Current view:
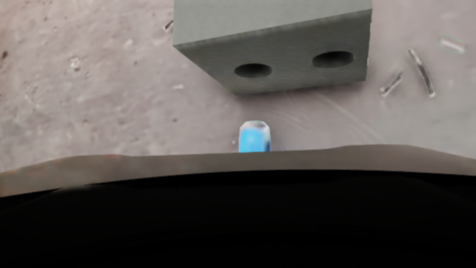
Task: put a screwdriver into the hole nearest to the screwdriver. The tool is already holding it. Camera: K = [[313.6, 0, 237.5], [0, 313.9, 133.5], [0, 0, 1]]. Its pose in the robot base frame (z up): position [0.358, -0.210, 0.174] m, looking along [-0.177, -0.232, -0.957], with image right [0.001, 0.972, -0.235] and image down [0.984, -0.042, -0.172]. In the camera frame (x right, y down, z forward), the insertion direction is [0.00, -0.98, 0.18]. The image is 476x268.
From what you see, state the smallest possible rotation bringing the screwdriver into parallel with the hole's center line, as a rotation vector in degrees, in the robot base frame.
[0, -1, 0]
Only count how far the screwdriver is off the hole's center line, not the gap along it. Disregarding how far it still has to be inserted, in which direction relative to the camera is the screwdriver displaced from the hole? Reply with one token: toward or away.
away
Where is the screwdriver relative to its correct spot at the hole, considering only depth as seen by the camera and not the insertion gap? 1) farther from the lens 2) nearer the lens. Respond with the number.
1
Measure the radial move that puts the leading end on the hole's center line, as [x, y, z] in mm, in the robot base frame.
[0.0, 0.1, 2.2]
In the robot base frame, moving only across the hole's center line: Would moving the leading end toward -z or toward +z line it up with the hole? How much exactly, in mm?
2.2 mm +z
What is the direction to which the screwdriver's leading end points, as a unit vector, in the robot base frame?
[-1.00, 0.00, 0.02]
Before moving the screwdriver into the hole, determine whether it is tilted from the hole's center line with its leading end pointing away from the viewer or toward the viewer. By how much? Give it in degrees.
1.1° toward
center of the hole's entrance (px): (253, 71)
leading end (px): (254, 121)
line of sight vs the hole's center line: 68.5°
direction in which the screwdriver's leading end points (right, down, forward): [0.00, -0.99, 0.16]
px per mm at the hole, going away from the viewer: 0.8
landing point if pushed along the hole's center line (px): (254, 72)
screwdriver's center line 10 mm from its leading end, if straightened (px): (254, 142)
